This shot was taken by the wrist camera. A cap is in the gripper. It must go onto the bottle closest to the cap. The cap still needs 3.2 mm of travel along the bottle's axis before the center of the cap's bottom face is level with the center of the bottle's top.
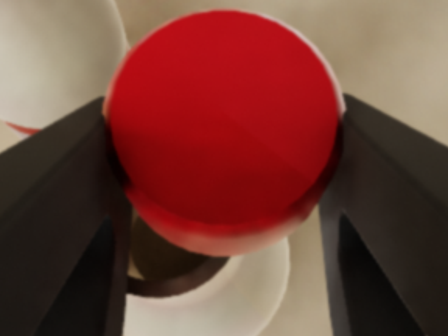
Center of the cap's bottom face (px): [224, 151]
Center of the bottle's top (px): [158, 209]
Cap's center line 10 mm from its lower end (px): [224, 125]
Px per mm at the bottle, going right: 8.2
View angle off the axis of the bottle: 13 degrees
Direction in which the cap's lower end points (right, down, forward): [0.00, 0.29, 0.96]
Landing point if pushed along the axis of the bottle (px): [225, 158]
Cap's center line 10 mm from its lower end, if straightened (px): [222, 125]
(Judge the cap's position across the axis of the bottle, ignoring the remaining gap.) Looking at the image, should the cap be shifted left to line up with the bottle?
Yes
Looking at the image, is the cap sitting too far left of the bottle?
No
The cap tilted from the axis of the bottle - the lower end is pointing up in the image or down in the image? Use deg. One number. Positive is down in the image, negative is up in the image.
0
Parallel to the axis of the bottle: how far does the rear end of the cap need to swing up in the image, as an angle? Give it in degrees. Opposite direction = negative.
0
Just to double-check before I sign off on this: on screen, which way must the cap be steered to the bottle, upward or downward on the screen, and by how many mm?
Downward, 6.4 mm
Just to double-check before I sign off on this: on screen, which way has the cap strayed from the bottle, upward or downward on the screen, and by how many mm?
Upward, 6.4 mm
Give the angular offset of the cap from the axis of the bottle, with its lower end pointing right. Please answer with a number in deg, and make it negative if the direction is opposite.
-1
